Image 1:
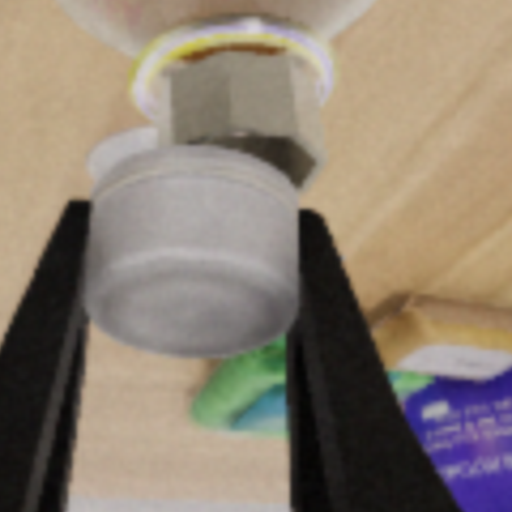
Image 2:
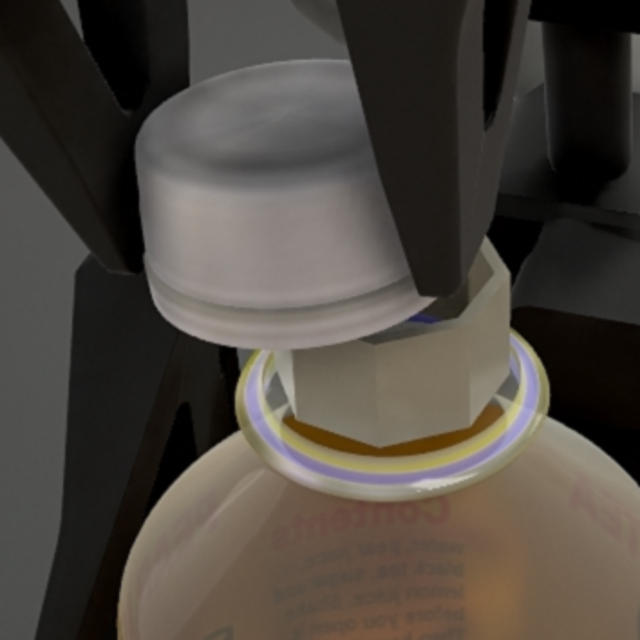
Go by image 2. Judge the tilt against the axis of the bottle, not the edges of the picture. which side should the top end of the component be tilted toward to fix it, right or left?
right
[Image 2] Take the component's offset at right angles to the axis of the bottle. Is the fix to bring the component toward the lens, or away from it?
Away from the lens, 2.4 mm.
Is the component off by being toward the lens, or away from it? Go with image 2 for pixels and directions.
Toward the lens, 2.4 mm.
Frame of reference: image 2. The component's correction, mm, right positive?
8.0 mm
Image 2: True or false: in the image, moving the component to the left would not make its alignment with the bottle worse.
False
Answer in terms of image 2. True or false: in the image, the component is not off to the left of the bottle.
False
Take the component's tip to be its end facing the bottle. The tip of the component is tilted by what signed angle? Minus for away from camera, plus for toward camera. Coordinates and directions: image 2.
+5.6°
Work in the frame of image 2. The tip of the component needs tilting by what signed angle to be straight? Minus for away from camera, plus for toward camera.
-5.6°
